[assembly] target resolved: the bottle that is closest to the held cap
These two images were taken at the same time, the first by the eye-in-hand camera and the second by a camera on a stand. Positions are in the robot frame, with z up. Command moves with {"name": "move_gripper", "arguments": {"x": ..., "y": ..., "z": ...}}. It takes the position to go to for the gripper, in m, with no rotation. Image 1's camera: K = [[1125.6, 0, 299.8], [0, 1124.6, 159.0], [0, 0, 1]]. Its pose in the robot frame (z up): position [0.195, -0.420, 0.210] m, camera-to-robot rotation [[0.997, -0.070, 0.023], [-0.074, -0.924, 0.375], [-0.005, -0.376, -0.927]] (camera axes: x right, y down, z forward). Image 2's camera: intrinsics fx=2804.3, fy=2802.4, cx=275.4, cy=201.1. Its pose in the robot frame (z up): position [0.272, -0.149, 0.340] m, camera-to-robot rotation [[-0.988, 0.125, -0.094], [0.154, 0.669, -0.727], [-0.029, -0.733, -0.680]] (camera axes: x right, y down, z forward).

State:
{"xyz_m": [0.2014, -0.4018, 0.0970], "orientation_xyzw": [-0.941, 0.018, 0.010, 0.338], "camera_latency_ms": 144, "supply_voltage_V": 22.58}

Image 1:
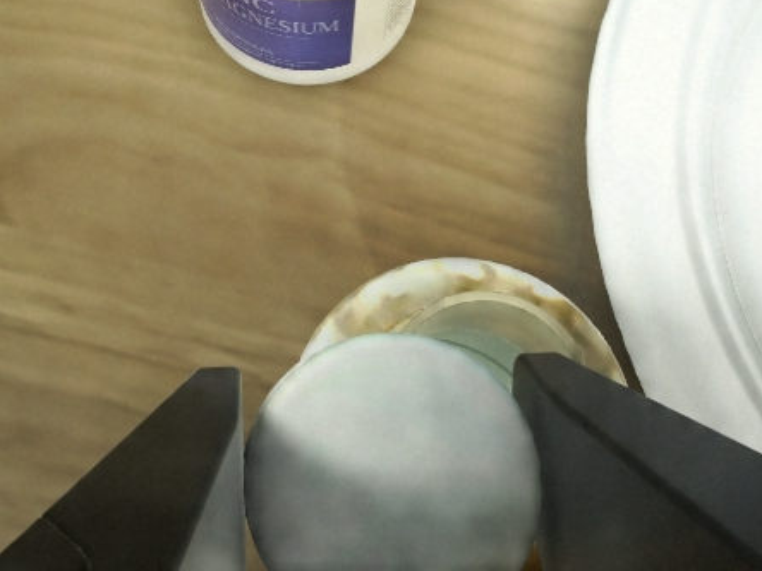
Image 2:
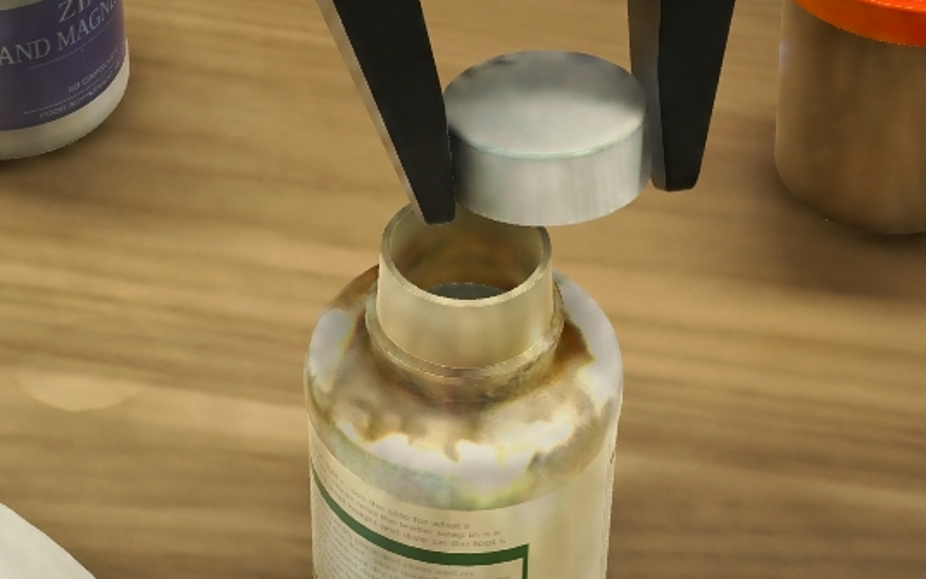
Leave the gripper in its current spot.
{"name": "move_gripper", "arguments": {"x": 0.2014, "y": -0.4018, "z": 0.0970}}

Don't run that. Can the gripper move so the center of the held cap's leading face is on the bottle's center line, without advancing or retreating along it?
{"name": "move_gripper", "arguments": {"x": 0.2133, "y": -0.3938, "z": 0.0970}}
